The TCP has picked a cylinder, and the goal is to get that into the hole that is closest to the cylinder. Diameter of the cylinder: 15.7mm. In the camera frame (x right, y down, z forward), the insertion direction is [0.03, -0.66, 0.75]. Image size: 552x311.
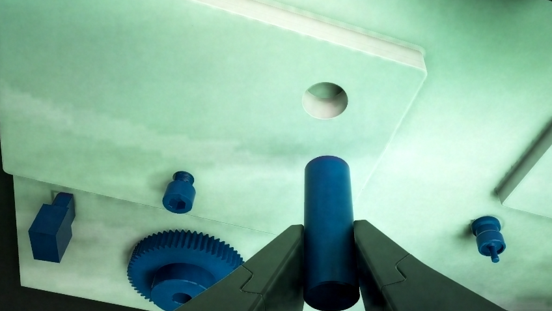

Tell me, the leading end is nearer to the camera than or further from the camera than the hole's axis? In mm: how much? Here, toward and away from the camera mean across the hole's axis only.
further, 9.4 mm
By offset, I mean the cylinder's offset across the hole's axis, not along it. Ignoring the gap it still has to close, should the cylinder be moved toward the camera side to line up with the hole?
Yes
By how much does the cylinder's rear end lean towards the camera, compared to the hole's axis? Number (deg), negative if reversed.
-2
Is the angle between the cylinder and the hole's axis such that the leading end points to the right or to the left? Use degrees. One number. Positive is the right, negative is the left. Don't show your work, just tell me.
-1
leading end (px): (327, 170)
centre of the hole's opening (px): (325, 101)
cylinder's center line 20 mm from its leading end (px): (328, 216)
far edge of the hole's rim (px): (325, 119)
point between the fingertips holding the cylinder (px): (332, 231)
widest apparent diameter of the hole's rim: 45 px
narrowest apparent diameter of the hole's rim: 37 px
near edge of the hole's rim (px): (325, 82)
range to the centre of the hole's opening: 19.7 cm
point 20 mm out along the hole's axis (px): (324, 135)
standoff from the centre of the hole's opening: 27.4 mm
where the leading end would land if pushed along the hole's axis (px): (327, 121)
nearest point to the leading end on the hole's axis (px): (324, 150)
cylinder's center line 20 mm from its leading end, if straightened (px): (327, 214)
